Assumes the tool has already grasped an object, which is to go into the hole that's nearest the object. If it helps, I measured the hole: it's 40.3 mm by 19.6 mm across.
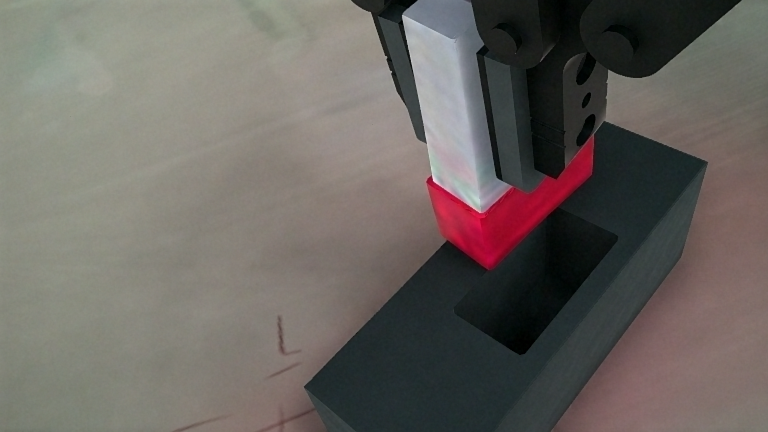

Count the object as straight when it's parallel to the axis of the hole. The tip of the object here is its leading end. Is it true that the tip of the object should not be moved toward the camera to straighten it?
No

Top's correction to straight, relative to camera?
3.6° away from the camera.

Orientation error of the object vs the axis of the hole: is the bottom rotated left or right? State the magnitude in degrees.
Right, 2.9°

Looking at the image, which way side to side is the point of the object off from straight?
Right

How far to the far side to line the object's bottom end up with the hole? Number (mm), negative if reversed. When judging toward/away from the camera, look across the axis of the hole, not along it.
-18.7

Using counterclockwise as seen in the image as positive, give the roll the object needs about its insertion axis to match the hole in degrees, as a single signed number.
6.3

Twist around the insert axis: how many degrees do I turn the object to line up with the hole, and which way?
6.3°, counterclockwise
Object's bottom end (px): (516, 203)
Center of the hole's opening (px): (537, 273)
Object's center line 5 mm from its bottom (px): (515, 190)
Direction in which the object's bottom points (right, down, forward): [0.22, 0.60, 0.77]
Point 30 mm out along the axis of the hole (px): (538, 185)
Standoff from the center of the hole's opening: 3.4 mm
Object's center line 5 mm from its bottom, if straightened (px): (516, 189)
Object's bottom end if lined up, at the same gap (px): (537, 264)
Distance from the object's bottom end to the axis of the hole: 19.3 mm
